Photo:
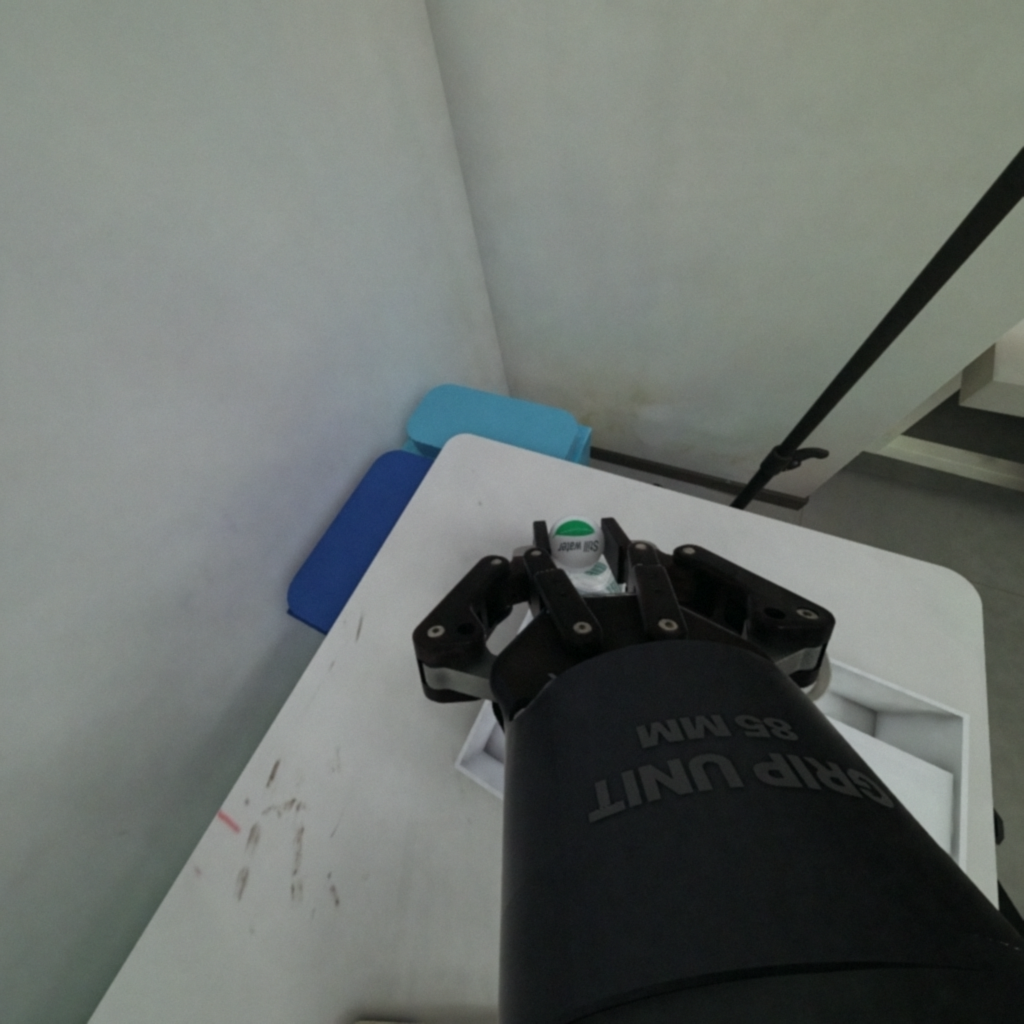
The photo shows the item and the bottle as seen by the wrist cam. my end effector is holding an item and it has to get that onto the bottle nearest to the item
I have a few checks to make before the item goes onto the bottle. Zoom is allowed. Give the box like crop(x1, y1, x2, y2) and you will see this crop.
crop(520, 500, 640, 620)
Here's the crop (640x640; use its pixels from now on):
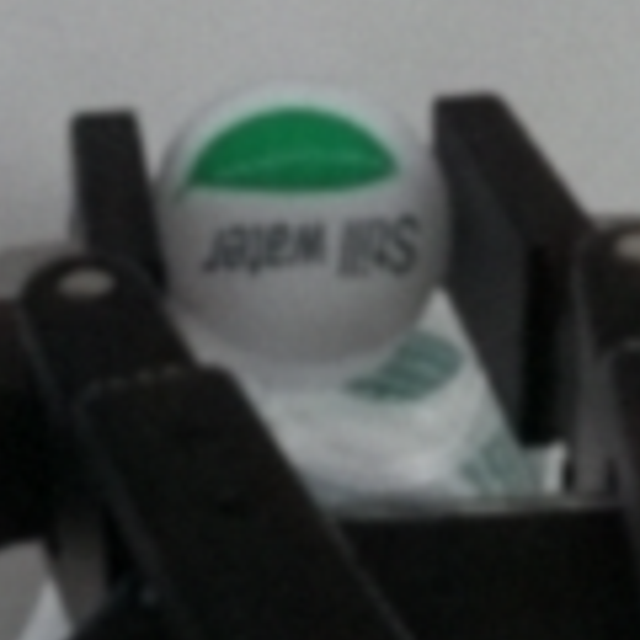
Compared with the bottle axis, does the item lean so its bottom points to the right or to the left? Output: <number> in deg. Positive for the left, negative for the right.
7
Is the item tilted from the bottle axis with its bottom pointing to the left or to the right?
left
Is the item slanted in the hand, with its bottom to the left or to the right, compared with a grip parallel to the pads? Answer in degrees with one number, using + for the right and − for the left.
0
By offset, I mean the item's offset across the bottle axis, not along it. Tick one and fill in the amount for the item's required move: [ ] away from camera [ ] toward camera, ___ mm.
Toward camera, 4.2 mm
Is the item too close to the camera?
No.
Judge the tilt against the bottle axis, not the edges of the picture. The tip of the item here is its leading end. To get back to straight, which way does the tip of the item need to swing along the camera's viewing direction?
Toward the camera
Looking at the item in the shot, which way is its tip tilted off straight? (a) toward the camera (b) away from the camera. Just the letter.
b
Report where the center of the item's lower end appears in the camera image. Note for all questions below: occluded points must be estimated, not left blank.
[285, 249]
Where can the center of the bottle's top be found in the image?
[381, 309]
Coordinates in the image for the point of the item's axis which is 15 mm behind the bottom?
[300, 215]
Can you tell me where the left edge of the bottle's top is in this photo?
[265, 298]
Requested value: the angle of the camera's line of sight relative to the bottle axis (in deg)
19 degrees
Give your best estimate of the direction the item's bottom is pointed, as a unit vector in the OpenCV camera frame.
[0.05, 0.33, 0.94]
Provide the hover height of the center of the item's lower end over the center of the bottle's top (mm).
4.9 mm
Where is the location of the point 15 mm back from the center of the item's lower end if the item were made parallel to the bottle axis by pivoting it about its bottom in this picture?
[285, 198]
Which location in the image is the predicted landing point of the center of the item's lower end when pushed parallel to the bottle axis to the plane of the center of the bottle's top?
[284, 264]
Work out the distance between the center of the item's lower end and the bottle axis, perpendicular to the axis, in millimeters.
11.8 mm
